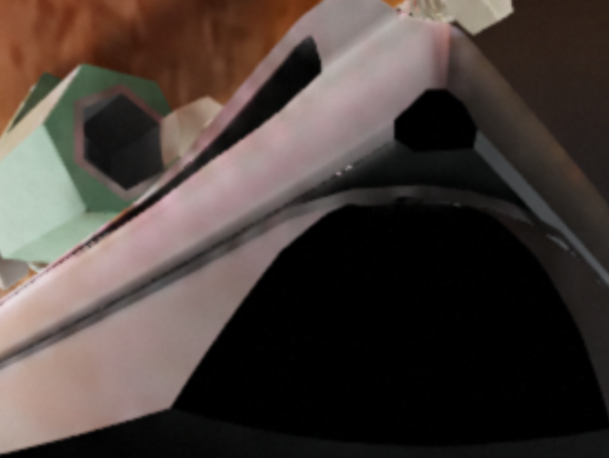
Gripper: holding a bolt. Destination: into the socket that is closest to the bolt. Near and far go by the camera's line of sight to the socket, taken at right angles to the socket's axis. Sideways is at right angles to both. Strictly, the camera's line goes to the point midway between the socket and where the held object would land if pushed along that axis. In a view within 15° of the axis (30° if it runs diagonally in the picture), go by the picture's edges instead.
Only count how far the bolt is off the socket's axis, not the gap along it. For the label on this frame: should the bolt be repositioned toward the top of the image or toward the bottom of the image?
Top
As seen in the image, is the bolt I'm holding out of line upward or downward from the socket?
downward
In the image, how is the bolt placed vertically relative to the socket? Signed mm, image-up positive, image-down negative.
-8.1 mm
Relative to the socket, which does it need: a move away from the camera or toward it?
toward
